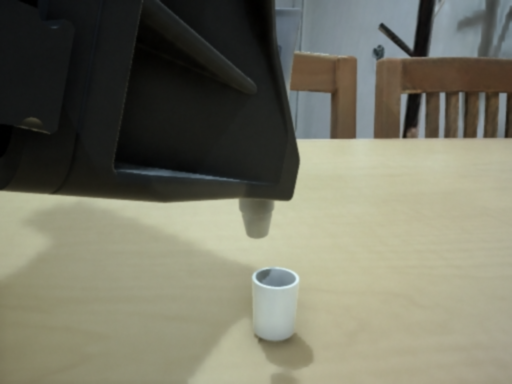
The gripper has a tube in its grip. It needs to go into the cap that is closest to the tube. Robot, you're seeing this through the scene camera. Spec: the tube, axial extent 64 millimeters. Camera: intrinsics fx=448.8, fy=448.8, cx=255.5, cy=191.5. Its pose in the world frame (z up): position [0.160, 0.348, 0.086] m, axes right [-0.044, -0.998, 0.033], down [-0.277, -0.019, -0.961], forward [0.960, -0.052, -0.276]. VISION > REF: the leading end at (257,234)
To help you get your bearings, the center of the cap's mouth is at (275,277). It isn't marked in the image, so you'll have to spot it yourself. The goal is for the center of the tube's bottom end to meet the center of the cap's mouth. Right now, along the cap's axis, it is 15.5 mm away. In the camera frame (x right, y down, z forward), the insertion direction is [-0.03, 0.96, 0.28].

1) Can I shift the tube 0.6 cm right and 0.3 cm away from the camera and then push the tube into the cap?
Not yet. Swing the tube's top 3° right and 8° away from the camera, pivoting on its leading end. Then make that move, and slide it straight in.

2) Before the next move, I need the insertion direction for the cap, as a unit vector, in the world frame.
[0.00, 0.00, -1.00]

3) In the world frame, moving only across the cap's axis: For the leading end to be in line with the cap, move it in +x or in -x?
+x

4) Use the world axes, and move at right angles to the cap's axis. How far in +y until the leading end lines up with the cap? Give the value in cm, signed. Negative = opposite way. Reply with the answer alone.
-0.7
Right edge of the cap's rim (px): (296,278)
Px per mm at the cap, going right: 3.1
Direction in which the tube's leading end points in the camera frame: [0.02, 0.91, 0.41]
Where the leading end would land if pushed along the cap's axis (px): (255,280)
